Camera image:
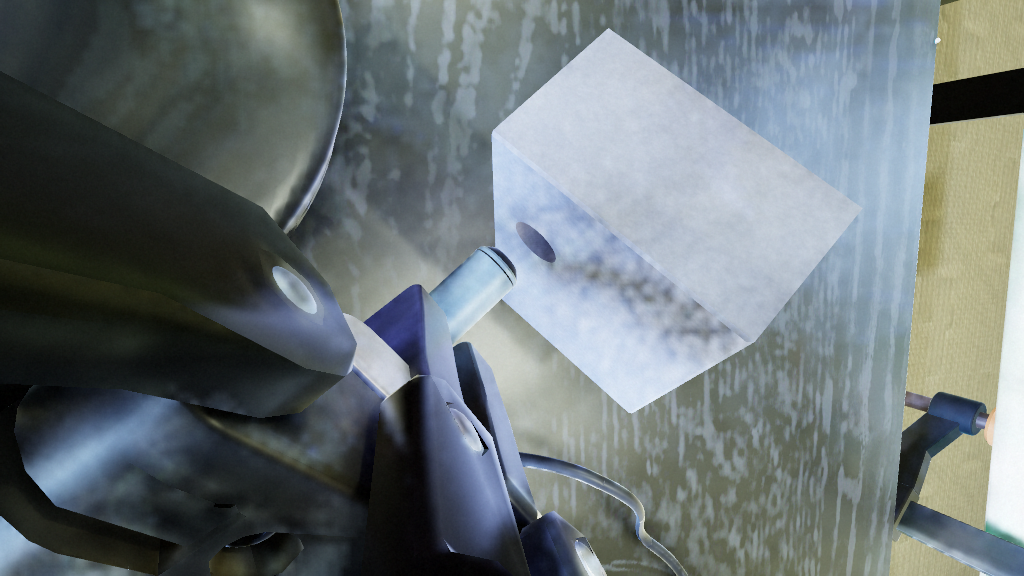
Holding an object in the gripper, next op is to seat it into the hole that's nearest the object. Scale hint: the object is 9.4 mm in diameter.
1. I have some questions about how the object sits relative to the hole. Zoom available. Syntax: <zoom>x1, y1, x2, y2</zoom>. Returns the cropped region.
<zoom>390, 170, 590, 370</zoom>
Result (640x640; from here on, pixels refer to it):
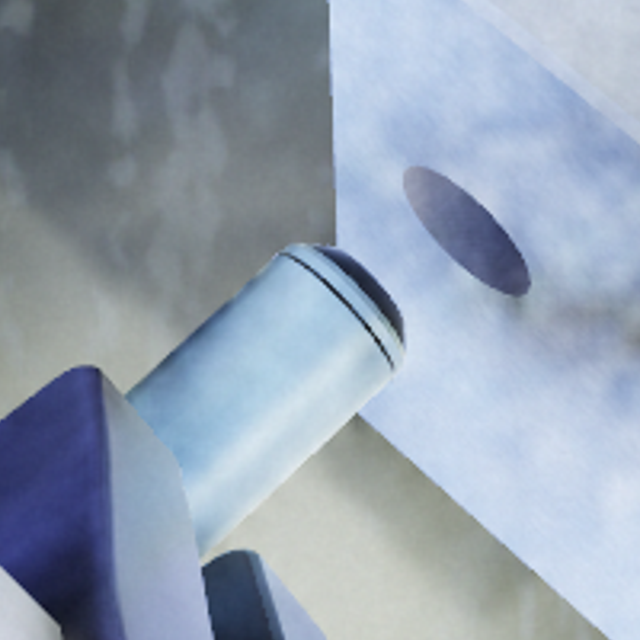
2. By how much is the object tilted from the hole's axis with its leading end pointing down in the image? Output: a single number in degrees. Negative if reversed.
1
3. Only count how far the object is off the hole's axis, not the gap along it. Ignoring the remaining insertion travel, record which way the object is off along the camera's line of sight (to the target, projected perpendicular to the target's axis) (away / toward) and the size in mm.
Toward, 4 mm
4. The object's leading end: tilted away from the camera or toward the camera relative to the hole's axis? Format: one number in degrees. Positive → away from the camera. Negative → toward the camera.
-3
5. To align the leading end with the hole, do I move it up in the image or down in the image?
down
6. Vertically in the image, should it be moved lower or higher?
Lower
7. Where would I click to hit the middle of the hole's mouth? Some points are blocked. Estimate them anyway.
(465, 232)
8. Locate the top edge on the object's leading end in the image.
(319, 226)
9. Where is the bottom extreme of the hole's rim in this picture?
(526, 294)
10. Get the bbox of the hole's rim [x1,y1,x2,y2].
[402, 165, 530, 296]
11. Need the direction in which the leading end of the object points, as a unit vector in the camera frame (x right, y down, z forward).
[0.71, -0.67, 0.21]
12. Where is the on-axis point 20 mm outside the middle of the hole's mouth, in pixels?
(223, 471)
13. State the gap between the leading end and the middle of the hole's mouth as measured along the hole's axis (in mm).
7 mm
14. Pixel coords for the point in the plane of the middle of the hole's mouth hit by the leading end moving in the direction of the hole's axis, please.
(463, 193)
